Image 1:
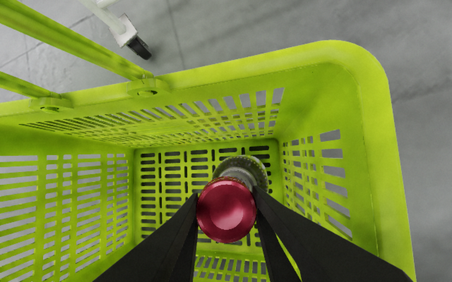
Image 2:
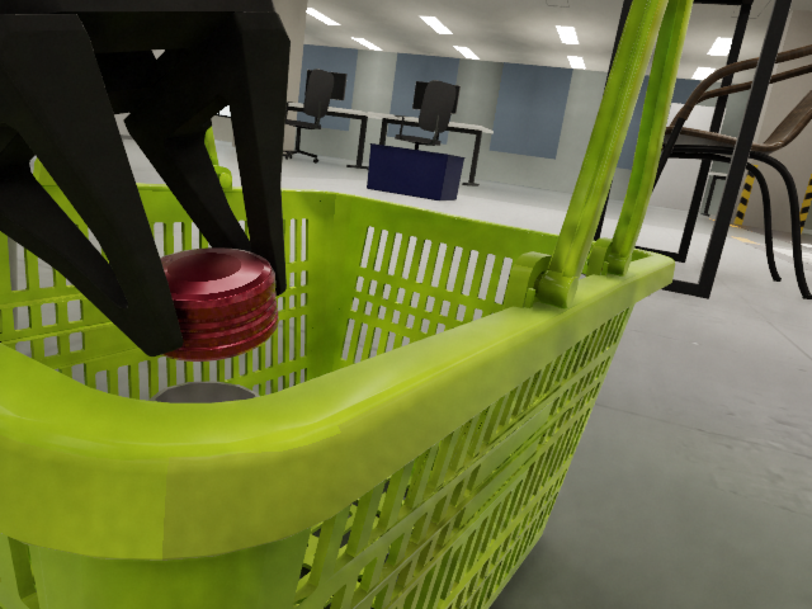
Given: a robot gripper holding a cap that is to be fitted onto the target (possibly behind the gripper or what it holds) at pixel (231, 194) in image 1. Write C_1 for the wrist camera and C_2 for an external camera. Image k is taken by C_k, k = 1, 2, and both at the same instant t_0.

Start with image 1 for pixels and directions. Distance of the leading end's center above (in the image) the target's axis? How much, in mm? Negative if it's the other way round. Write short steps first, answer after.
Leading end at (225, 203), target at (231, 194)
Gap along the axis ≈ 23.3 mm
Pushed straight on, it lands at (231, 194)
Its miss has a component of 0.5 px down in the image
Scale that way ≈ 1.17 px/mm
Offset = 0.5 / 1.17 = 0.4 mm
Answer: -0.4
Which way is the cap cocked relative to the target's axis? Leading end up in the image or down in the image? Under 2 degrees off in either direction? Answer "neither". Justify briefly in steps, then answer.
Leading end at (225, 203)
20 mm back along its center line: (226, 211)
If it were straight, that would be at (218, 213)
The difference has a component of 1.8 px up in the image
At about 1.71 px/mm, that's 1.8 / 1.71 = 1.1 mm
Its tail end leans asin(1.1 / 20) = 3° that way, so its leading end points down in the image
Answer: Down
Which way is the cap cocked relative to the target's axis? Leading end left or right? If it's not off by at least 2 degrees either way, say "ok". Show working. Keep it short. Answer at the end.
Leading end at (225, 203)
20 mm back along its center line: (226, 211)
If it were straight, that would be at (218, 213)
The difference has a component of 8.3 px right
At about 1.62 px/mm, that's 8.3 / 1.62 = 5.1 mm
Its tail end leans asin(5.1 / 20) = 15° that way, so its leading end points left
Answer: Left
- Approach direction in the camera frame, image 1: [0.22, 0.07, 0.97]
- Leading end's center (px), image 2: (212, 328)
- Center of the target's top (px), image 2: (208, 401)
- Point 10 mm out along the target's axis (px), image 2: (210, 370)
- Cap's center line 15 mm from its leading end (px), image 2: (206, 282)
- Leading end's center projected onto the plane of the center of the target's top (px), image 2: (207, 400)
